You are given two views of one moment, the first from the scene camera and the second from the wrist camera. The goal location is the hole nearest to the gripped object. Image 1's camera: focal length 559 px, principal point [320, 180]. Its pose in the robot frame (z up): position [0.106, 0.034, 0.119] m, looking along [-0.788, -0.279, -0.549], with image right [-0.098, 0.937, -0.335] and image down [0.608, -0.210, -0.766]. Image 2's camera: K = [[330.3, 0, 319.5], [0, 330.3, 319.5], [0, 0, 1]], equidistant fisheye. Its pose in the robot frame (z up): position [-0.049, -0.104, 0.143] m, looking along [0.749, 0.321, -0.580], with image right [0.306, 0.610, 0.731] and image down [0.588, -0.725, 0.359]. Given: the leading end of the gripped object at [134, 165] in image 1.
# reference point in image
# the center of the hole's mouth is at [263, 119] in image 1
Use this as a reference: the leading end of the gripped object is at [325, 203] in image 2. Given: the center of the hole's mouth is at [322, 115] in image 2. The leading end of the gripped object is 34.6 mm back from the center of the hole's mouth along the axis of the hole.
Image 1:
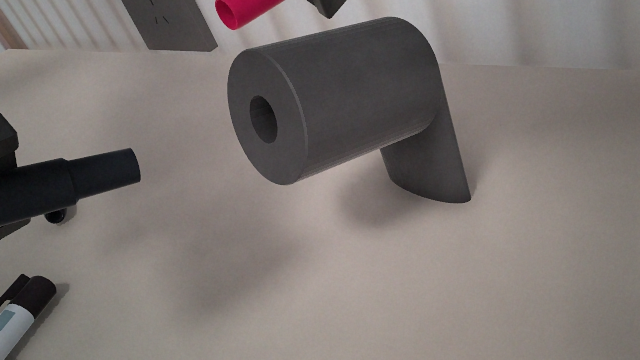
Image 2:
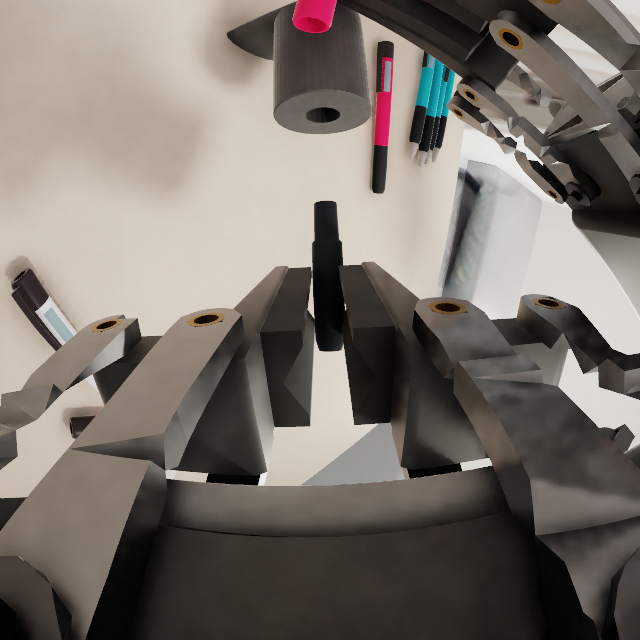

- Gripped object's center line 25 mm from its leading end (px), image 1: [10, 195]
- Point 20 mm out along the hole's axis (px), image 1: [192, 142]
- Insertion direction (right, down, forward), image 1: [0.78, -0.32, 0.54]
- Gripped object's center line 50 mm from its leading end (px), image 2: [330, 348]
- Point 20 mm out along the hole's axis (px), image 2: [325, 164]
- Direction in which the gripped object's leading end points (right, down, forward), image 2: [-0.04, -1.00, -0.05]
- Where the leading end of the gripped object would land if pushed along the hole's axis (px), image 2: [321, 116]
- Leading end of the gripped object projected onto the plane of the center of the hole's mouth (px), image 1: [263, 123]
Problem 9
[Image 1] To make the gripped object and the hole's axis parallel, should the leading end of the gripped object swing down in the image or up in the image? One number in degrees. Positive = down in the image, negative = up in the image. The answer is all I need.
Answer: -4
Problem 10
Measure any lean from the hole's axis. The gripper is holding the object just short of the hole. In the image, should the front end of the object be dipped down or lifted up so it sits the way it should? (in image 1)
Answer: up
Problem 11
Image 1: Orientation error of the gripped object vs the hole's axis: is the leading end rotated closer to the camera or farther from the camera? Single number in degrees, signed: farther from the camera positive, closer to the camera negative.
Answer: -3
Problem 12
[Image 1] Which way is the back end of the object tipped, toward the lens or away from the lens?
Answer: Away from the lens
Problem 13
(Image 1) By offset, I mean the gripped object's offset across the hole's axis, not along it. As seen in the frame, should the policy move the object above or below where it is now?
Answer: Above
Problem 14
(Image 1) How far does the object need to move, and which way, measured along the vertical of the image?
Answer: 1 mm toward the top
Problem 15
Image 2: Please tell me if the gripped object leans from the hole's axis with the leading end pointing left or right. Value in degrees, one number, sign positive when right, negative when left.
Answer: 0
